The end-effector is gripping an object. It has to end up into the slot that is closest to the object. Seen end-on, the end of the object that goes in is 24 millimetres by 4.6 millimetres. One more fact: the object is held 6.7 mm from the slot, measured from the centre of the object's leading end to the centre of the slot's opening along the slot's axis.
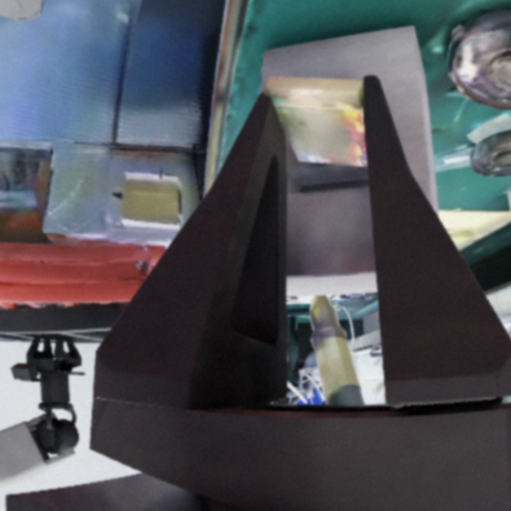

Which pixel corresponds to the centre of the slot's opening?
[328, 177]
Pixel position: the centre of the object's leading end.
[339, 159]
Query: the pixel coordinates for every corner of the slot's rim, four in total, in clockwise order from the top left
[286, 170], [373, 160], [374, 185], [285, 194]
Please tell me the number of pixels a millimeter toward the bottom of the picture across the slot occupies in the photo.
3.1
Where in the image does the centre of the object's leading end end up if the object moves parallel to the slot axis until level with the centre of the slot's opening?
[345, 168]
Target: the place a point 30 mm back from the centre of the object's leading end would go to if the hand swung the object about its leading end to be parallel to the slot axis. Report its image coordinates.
[307, 108]
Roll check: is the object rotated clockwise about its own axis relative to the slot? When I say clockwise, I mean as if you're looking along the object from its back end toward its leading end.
yes
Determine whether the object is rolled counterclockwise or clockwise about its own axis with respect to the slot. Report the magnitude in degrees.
clockwise, 11.5 degrees
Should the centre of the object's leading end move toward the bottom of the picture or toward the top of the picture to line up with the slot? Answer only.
down
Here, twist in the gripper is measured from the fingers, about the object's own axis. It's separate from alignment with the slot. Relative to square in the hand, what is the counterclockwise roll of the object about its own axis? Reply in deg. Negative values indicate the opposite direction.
-12.3
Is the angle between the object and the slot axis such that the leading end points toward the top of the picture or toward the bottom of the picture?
down
